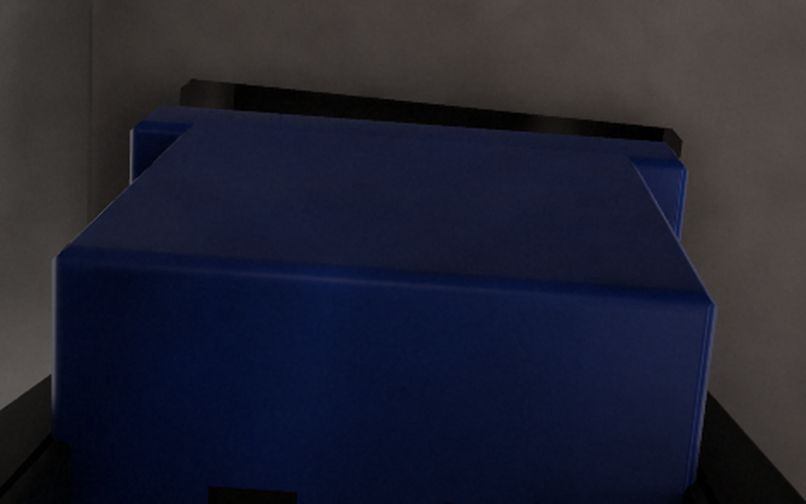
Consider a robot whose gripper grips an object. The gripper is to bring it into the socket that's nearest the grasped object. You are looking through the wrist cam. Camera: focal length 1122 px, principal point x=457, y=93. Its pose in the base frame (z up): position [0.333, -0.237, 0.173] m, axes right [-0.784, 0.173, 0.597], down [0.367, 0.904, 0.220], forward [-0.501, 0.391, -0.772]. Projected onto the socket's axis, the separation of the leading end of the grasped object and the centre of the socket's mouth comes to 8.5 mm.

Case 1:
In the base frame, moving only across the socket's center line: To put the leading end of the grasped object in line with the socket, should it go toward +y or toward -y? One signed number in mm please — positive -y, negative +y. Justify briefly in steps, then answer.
Move to the right ≈ 0.3 mm, along [-0.59, 0.47, 0.66]
Move away from the viewer ≈ 0.9 mm, along [0.48, 0.86, -0.18]
y: 0.3 × 0.47 + 0.9 × 0.86 = 0.9 mm
=> -0.9
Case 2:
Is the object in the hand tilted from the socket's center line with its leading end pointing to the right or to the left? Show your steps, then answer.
Leading end at x=400, y=329
30 mm back along its center line: x=380, y=480
If it were straight, that would be at x=342, y=484
The difference has a component of 33.6 px to the right
At about 12.34 px/mm, that's 33.6 / 12.34 = 2.7 mm
Its tail end leans asin(2.7 / 30) = 5° that way, so its leading end points to the left
=> Left
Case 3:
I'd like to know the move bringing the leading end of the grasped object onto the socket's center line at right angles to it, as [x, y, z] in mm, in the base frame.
[0.2, 0.9, 0.0]
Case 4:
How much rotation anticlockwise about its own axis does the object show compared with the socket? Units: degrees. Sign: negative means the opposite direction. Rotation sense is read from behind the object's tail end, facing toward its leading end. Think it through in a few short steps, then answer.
Across its leading end, its midline runs from x=148, y=311 to x=650, y=347
Matched to the socket, that would run from x=148, y=309 to x=650, y=349
So it's rolled about 0°
=> 0
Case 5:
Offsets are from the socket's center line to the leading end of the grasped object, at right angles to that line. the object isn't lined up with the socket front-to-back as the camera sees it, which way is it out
forward, toward the camera
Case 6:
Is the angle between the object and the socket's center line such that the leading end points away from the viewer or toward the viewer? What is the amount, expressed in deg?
Away, 3 degrees
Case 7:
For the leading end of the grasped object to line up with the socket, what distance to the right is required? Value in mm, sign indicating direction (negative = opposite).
0.3
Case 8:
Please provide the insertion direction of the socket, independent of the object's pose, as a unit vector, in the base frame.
[-0.65, 0.20, -0.73]
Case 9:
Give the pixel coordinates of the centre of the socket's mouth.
x=411, y=306
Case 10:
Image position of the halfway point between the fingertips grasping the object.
x=387, y=414
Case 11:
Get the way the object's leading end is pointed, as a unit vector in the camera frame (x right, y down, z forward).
[0.00, -0.20, 0.98]
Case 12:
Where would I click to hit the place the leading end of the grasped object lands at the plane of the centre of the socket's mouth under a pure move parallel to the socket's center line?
x=411, y=298
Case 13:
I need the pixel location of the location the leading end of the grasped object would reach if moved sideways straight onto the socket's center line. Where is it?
x=400, y=337
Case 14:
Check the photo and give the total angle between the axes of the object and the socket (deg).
6 degrees
